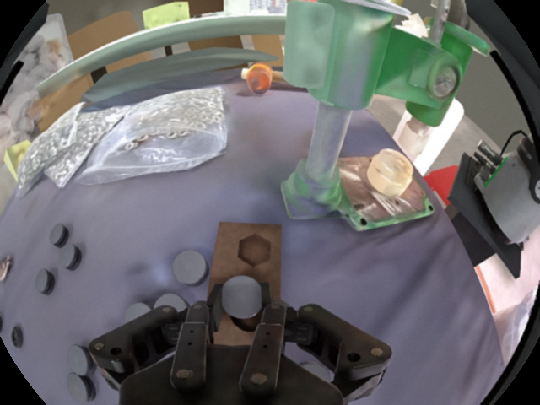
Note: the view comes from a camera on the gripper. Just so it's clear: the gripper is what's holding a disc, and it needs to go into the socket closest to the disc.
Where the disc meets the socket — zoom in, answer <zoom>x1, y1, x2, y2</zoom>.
<zoom>180, 220, 310, 350</zoom>
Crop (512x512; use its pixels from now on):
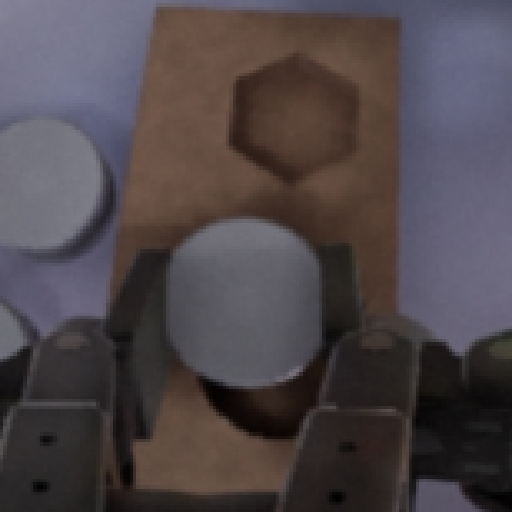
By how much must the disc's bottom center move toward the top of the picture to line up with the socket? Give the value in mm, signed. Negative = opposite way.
-10.1
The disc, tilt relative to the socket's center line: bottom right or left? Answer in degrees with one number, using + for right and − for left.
0.1
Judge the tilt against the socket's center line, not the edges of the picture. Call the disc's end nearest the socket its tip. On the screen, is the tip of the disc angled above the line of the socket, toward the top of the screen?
Yes
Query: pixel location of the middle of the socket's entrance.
[277, 359]
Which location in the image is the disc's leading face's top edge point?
[254, 233]
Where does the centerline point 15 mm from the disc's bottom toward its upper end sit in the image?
[244, 301]
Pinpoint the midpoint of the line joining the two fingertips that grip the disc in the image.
[247, 291]
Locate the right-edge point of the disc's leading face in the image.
[332, 311]
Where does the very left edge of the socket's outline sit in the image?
[194, 355]
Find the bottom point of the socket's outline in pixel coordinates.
[274, 438]
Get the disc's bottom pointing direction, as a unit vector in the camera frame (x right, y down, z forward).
[-0.02, 0.54, 0.84]
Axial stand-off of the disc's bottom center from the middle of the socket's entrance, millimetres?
Can't tell exactly when looking along the axis: roughly 0 to 15 mm. A side view would help.
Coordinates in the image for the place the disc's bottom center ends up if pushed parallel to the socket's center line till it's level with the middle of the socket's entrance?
[253, 312]
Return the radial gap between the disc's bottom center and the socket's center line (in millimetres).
11.4 mm
